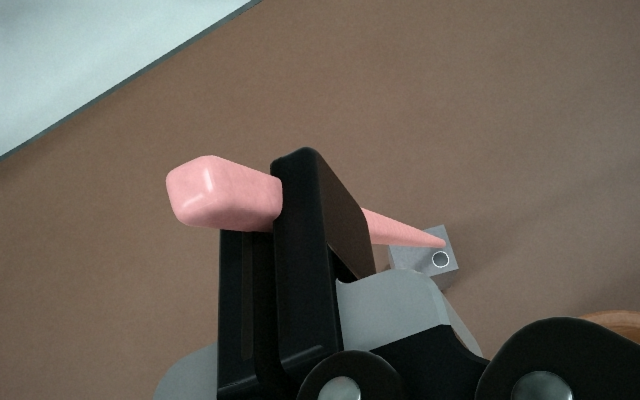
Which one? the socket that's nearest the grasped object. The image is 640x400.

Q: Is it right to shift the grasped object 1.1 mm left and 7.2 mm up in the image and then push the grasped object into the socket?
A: Not yet. That move goes the wrong way. Tilt the grasped object's upper end 11 degrees right and 11 degrees up in the image, pivoting on its leading end. Shift the grasped object 1.1 mm left and 7.2 mm down in the image. Then push it straight in.

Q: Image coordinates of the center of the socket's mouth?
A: (440, 259)

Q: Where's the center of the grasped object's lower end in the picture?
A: (442, 243)

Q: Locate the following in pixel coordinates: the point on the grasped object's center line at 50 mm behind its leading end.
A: (426, 240)

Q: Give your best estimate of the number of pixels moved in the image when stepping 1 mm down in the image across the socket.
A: 2.0

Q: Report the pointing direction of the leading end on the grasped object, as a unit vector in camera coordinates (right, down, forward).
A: [0.33, 0.10, 0.94]

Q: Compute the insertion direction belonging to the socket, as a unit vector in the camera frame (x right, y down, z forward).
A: [0.14, 0.31, 0.94]

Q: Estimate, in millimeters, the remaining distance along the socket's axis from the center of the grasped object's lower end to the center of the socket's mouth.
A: Can't tell exactly when looking along the axis: probably 0 to 28 mm. A side view would settle it.

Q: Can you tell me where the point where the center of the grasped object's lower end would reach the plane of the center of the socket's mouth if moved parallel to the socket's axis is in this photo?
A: (441, 245)

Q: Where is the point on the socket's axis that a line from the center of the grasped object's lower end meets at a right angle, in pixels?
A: (440, 258)
